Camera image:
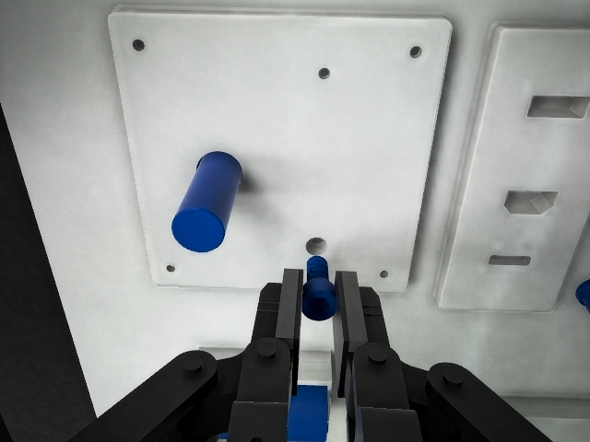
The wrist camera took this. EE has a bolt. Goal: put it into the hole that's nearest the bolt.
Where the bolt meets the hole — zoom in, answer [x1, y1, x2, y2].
[260, 220, 370, 330]
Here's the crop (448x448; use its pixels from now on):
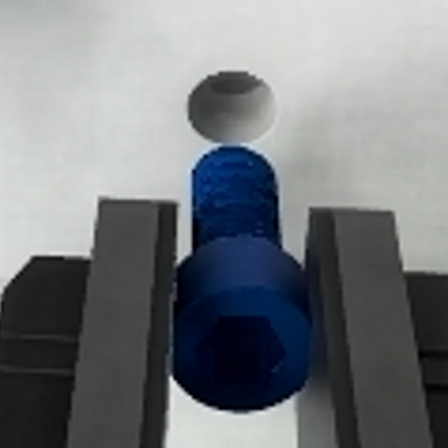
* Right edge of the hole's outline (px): (277, 108)

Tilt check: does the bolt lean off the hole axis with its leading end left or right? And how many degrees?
1° left
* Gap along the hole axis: 12 mm
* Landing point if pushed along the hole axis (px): (232, 109)
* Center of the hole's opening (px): (232, 109)
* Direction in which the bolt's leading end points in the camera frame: [0.02, -0.41, 0.91]

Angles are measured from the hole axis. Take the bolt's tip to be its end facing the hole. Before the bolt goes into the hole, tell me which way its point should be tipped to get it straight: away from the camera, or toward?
Toward

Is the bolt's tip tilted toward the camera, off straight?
No.
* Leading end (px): (233, 180)
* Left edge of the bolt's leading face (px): (190, 181)
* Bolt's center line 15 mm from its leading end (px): (237, 265)
